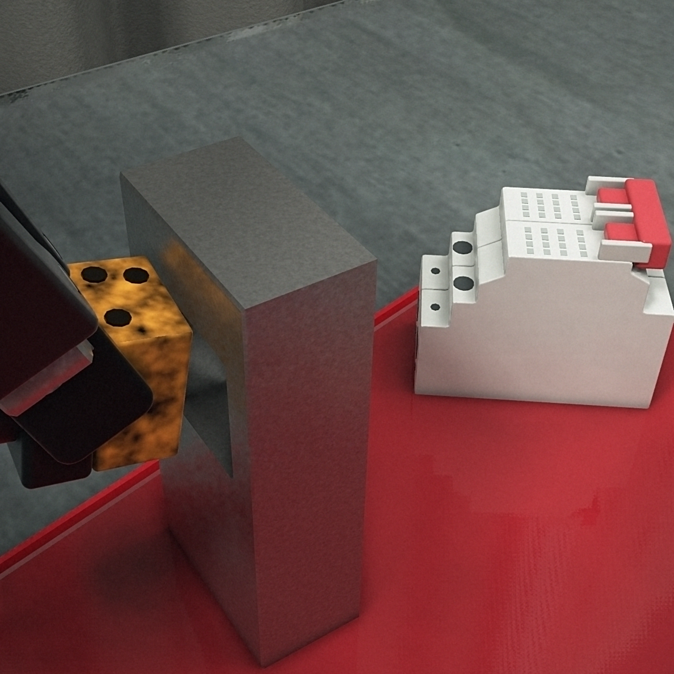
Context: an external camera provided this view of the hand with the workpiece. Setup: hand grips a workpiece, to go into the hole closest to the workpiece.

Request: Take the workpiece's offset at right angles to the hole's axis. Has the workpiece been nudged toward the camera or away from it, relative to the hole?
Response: Toward it

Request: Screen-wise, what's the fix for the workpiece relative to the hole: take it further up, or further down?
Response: Take it further down on the screen.

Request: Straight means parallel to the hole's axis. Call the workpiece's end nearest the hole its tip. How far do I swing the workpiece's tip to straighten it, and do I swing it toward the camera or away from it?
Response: 3.3°, toward the camera

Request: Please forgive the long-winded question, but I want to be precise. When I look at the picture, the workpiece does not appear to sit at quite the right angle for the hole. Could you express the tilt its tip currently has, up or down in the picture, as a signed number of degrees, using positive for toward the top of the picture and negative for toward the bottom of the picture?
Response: -11.6°
